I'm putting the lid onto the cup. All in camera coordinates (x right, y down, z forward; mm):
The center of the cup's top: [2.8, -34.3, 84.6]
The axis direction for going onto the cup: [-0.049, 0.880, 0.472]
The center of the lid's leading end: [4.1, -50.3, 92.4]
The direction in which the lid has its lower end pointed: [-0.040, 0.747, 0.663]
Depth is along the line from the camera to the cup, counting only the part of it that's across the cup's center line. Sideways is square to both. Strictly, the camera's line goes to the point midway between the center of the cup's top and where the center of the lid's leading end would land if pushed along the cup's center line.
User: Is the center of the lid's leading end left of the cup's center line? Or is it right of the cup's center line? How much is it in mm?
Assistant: right, 0.3 mm
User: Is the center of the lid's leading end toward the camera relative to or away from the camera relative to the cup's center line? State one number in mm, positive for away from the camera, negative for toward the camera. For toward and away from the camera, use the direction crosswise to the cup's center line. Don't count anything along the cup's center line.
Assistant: 14.4
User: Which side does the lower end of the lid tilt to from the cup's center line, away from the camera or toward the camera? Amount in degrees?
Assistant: away, 13°
